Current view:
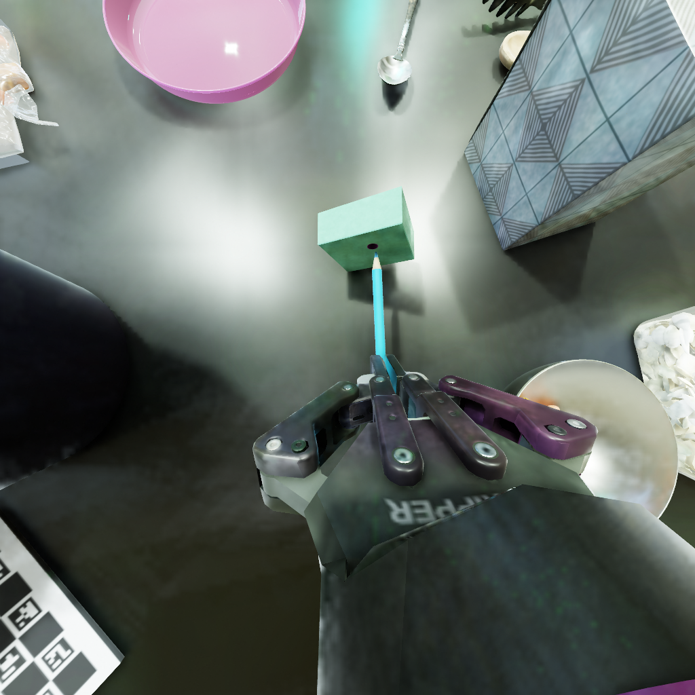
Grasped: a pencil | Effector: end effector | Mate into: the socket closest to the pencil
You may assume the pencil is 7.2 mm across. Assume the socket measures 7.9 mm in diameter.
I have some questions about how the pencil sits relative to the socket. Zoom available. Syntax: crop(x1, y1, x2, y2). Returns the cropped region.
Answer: crop(320, 220, 420, 320)
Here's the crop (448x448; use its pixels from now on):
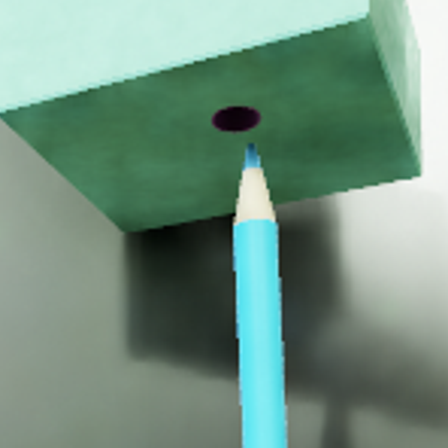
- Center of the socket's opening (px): (236, 119)
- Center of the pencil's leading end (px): (251, 141)
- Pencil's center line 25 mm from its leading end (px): (257, 288)
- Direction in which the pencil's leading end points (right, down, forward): [-0.04, -1.00, 0.02]
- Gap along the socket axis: 4 mm
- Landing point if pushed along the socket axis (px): (250, 118)
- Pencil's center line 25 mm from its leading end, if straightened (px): (252, 285)
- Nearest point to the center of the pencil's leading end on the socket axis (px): (236, 142)
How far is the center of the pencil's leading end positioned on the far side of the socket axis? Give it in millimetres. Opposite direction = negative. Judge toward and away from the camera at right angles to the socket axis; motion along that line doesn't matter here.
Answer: 0
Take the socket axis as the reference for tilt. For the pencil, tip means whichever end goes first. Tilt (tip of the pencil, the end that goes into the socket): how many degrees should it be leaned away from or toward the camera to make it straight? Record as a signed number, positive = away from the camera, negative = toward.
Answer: 3.9°
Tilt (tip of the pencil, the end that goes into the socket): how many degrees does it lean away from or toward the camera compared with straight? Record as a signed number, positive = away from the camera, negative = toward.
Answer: -3.9°
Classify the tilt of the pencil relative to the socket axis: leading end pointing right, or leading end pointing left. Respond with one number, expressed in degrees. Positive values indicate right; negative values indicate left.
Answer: -2.2
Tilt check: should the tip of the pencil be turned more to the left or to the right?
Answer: right
